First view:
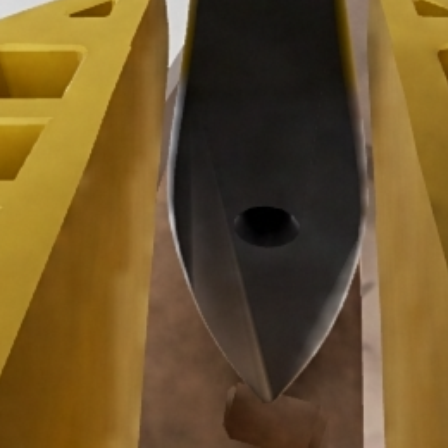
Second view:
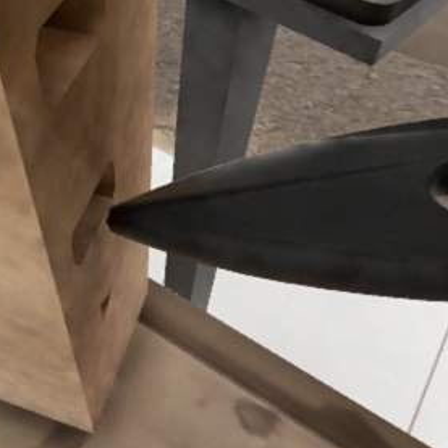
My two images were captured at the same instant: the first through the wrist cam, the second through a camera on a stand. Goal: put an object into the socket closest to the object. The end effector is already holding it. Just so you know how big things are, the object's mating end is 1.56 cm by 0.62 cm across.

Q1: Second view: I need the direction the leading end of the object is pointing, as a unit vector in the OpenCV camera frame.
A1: [-0.96, 0.02, 0.29]
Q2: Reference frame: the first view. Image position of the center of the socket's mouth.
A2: (276, 421)
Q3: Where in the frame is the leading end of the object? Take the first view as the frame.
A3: (268, 388)
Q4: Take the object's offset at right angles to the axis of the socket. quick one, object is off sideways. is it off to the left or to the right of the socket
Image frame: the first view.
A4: to the left
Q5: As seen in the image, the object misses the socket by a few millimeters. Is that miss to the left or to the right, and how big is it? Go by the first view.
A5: To the left, 3 mm
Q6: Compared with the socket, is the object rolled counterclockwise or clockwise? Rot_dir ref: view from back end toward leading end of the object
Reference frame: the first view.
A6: counterclockwise
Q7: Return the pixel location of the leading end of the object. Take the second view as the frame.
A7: (109, 219)
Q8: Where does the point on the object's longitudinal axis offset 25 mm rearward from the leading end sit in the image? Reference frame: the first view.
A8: (268, 308)
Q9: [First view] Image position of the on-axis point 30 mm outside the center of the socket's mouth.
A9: (316, 291)
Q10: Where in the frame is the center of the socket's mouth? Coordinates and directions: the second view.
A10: (95, 213)
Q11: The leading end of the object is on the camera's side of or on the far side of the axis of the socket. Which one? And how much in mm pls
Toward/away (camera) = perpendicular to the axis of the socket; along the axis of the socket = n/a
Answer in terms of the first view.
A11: far side, 3 mm
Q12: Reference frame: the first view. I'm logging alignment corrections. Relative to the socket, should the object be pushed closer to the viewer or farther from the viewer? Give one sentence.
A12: It should be pushed closer to the viewer.
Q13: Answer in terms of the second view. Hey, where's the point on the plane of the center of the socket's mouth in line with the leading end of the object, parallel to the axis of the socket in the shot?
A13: (101, 217)
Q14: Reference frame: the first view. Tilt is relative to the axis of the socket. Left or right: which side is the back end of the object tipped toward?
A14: Left
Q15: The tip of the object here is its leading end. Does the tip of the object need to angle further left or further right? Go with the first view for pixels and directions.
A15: Further left
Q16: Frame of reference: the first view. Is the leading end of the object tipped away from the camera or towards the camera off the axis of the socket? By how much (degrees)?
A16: away, 14°
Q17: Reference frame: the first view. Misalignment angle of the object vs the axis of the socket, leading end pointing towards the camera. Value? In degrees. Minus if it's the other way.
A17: -14
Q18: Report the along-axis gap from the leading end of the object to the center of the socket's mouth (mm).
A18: 1 mm
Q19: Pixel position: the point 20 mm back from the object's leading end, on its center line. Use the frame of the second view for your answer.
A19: (226, 214)
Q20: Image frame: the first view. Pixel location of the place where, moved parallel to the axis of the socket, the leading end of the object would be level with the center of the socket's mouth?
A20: (266, 394)
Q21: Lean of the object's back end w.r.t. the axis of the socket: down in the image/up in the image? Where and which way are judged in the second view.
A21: up
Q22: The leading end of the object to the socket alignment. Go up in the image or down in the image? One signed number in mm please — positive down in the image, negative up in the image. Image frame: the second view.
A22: -1
